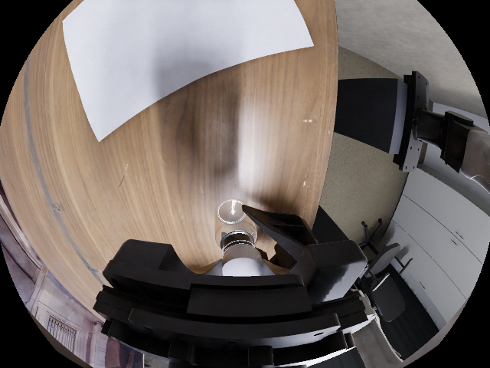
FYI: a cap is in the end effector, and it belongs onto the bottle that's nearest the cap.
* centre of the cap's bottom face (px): (243, 259)
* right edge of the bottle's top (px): (256, 252)
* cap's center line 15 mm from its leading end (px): (243, 270)
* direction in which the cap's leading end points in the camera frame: [-0.02, -0.32, 0.95]
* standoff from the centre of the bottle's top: 4.4 mm
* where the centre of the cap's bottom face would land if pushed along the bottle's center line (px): (242, 255)
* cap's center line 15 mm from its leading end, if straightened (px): (245, 271)
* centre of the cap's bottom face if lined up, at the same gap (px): (240, 259)
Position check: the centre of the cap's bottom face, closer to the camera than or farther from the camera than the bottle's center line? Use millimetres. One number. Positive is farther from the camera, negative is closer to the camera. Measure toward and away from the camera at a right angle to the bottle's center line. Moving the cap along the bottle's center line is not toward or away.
0.4
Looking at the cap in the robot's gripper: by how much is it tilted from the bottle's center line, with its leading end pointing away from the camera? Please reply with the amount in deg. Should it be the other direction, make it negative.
9
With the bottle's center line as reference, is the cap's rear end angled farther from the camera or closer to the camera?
closer
